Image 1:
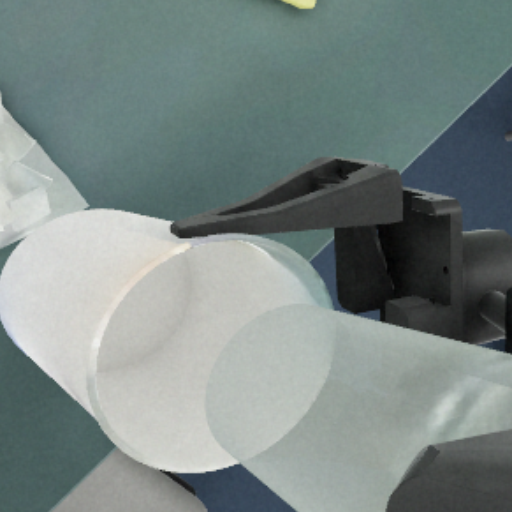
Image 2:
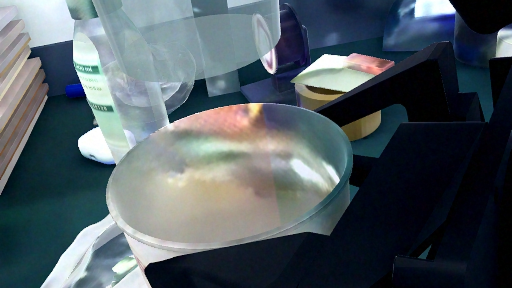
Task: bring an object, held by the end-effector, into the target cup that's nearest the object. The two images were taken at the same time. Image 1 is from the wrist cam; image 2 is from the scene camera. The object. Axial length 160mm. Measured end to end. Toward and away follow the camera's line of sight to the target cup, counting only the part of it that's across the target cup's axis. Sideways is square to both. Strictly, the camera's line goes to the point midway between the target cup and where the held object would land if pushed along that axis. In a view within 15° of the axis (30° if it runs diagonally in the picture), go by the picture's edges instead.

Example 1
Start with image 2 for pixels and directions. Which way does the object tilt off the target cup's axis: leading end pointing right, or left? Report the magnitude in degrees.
1 deg left
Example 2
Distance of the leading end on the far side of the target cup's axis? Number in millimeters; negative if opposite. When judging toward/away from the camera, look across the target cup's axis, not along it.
3.4
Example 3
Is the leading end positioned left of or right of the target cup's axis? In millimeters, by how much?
0.6 mm left
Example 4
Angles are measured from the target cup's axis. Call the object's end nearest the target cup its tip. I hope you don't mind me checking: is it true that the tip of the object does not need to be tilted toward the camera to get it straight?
No
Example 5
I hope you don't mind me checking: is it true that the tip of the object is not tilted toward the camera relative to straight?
Yes
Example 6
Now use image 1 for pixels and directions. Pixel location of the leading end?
[287, 382]
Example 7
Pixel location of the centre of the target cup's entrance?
[230, 353]
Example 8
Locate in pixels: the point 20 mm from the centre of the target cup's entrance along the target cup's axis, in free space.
[258, 367]
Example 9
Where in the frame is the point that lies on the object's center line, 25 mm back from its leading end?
[334, 406]
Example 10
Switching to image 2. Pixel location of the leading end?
[199, 44]
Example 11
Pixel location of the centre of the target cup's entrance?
[228, 161]
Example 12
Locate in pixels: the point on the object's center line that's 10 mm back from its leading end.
[192, 13]
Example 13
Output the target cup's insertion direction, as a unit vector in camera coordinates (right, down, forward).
[0.16, 0.84, 0.52]
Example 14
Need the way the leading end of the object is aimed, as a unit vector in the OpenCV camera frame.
[0.15, 0.82, 0.55]
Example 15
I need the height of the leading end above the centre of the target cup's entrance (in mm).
43.4
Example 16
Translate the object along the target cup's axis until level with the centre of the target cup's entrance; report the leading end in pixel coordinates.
[225, 156]
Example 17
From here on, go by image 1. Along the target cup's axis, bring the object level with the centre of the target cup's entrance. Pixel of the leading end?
[222, 349]
